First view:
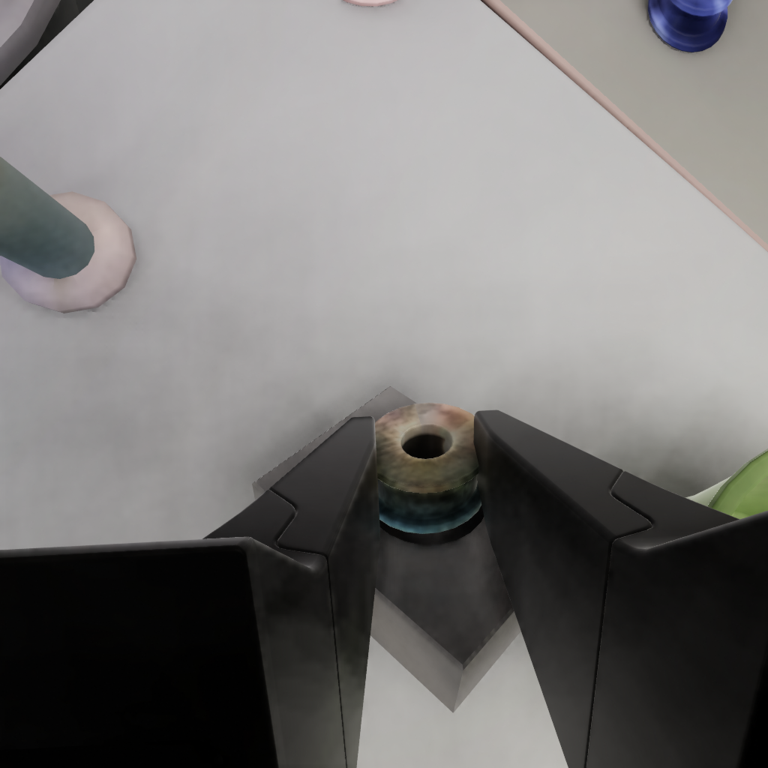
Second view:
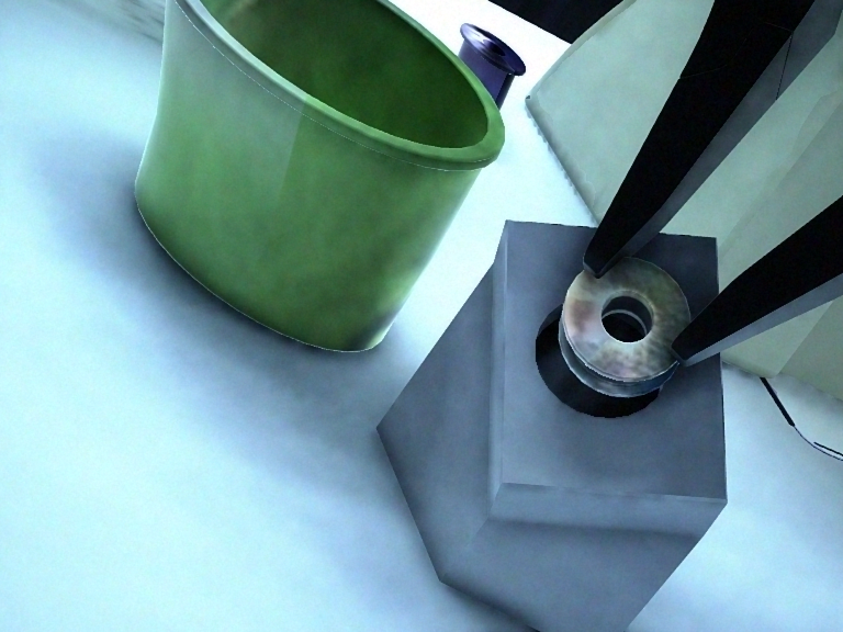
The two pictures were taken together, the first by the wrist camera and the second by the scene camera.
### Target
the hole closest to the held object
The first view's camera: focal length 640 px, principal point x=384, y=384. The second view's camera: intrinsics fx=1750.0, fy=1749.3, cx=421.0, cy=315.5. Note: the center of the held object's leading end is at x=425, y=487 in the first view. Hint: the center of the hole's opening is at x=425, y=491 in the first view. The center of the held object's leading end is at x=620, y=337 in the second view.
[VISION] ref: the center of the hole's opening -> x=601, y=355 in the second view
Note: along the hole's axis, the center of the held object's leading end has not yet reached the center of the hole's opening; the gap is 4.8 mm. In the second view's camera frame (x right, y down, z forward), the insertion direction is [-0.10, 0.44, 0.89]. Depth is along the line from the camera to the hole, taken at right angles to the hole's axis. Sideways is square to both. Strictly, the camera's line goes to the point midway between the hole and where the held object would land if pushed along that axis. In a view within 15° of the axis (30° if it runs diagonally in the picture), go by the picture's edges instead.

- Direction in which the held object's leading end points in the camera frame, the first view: [0.09, 0.80, 0.59]
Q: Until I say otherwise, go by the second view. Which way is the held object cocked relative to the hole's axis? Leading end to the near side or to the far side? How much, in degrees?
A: Far side, 7.9°
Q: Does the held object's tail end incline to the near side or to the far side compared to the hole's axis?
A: Near side
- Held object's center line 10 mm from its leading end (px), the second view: x=631, y=319
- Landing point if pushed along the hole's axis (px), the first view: x=424, y=503
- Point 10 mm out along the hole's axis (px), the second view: x=612, y=331
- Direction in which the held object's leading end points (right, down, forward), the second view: [-0.09, 0.31, 0.95]
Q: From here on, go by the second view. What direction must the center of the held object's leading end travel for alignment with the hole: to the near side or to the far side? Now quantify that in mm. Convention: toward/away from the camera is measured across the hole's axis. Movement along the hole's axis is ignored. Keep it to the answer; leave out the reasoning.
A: Near side, 2.4 mm
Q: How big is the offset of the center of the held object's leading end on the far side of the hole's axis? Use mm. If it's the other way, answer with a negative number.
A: 2.4
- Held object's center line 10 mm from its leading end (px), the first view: x=422, y=448
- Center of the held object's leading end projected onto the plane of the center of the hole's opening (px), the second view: x=614, y=348
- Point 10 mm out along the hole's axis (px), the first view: x=429, y=458
